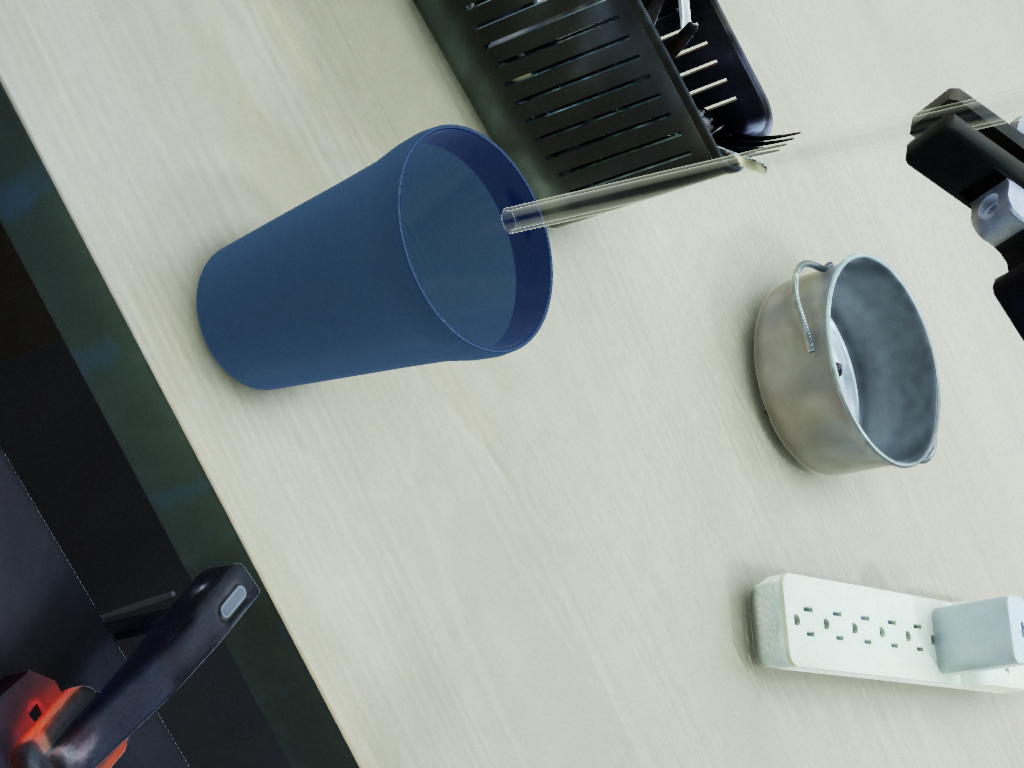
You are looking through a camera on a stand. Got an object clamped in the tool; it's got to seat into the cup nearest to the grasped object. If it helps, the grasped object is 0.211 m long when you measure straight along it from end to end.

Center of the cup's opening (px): (479, 238)
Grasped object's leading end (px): (508, 220)
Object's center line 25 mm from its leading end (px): (568, 207)
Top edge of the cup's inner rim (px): (440, 129)
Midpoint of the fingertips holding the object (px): (927, 123)
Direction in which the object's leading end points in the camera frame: [-0.83, 0.14, 0.55]
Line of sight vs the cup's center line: 53.0°
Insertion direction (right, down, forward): [-0.76, 0.22, 0.61]

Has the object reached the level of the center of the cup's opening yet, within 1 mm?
No
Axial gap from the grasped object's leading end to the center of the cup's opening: 17 mm
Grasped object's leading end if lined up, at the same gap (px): (515, 225)
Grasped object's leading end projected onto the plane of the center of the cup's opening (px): (472, 233)

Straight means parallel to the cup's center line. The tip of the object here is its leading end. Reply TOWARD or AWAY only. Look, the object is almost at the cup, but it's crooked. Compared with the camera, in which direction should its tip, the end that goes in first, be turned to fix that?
AWAY

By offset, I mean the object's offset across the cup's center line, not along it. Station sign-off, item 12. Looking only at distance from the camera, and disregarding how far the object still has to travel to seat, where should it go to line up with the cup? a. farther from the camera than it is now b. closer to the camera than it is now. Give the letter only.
a

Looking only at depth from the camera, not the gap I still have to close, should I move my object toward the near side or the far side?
Toward the far side.

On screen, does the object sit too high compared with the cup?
Yes

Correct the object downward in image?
Yes

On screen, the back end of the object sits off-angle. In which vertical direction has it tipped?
Down

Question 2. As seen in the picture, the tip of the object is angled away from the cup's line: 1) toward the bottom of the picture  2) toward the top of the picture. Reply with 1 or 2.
2
